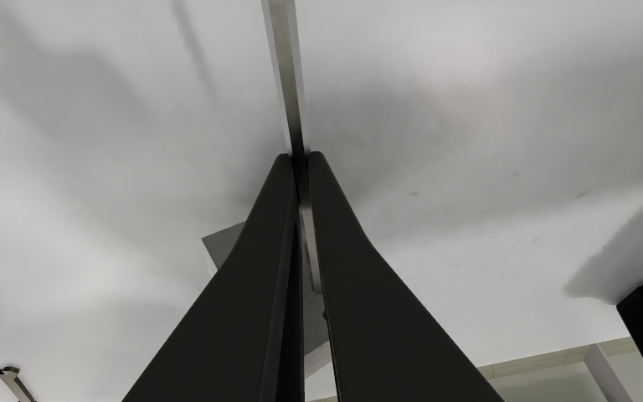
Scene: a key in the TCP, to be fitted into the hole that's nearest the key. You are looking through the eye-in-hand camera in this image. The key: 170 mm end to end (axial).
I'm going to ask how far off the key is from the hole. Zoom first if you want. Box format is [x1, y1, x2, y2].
[270, 240, 380, 350]
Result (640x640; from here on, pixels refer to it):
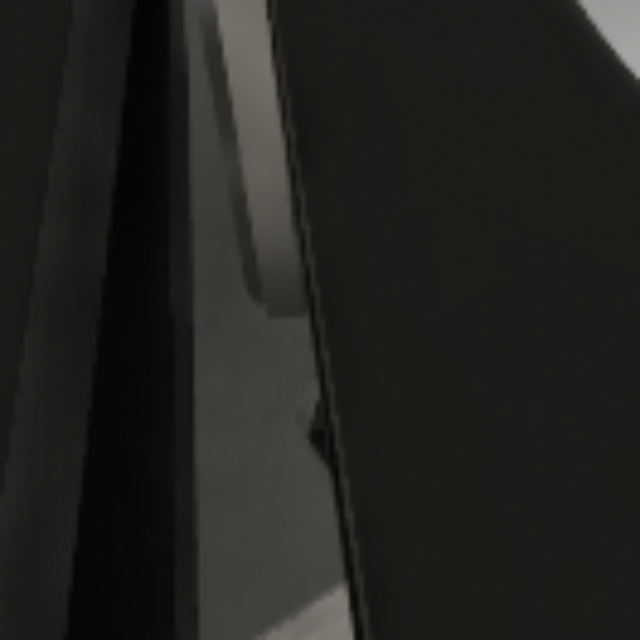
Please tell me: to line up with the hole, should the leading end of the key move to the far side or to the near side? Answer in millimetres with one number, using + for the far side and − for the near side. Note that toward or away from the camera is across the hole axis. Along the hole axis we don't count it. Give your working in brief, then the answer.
Leading end at (282, 286), hole at (368, 413)
Gap along the axis ≈ 13.2 mm
Pushed straight in, it lands at (265, 379)
Its miss has a component of 7.1 px to the far side
Scale that way ≈ 12.71 px/mm
Offset = 7.1 / 12.71 = 0.6 mm
=> -0.6
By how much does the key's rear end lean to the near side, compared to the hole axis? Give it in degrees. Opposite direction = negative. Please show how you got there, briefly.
Leading end at (282, 286)
30 mm back along its center line: (252, 68)
If it were straight, that would be at (334, 17)
The difference has a component of 62.9 px to the near side
At about 14.13 px/mm, that's 62.9 / 14.13 = 4.5 mm
Its rear end leans asin(4.5 / 30) = 9° that way, so its leading end points to the far side
=> 9
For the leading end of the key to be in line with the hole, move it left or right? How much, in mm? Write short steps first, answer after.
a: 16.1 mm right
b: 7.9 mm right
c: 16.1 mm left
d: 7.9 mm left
Leading end at (282, 286), hole at (368, 413)
Gap along the axis ≈ 13.2 mm
Pushed straight in, it lands at (265, 379)
Its miss has a component of 108.5 px left
Scale that way ≈ 13.7 px/mm
Offset = 108.5 / 13.7 = 7.9 mm
=> b
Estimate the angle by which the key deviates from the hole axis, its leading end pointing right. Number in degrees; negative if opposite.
7
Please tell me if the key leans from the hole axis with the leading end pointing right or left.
Right
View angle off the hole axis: 28°
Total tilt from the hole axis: 11°
